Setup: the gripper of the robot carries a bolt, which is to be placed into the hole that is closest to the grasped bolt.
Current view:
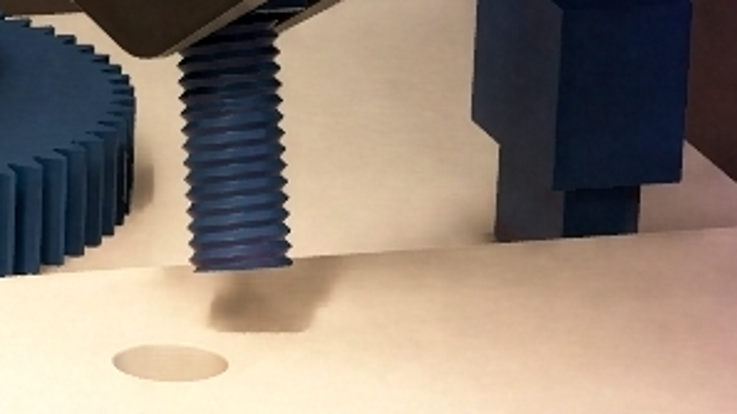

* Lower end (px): (241, 268)
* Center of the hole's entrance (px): (170, 361)
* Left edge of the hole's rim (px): (112, 358)
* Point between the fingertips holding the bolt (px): (141, 29)
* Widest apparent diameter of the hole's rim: 114 px
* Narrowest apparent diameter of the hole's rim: 38 px
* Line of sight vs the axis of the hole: 70 deg
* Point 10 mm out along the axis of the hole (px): (175, 241)
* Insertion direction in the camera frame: [-0.02, 0.93, 0.36]
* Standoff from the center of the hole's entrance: 5.8 mm
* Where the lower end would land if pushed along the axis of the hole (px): (238, 337)
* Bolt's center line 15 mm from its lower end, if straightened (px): (248, 88)

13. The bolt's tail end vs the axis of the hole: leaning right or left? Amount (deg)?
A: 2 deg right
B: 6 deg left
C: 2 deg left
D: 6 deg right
B

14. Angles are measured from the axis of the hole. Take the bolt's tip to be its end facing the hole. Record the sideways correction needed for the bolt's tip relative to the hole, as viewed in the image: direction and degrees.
Left, 6°

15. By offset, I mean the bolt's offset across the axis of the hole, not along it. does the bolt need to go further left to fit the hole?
yes

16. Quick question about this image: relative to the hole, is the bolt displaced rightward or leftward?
It's displaced rightward.

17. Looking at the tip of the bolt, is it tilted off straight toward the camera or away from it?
Toward

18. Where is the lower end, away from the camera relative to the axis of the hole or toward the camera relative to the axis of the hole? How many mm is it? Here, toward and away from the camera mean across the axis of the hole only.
Away, 6.3 mm
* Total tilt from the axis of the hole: 18 deg
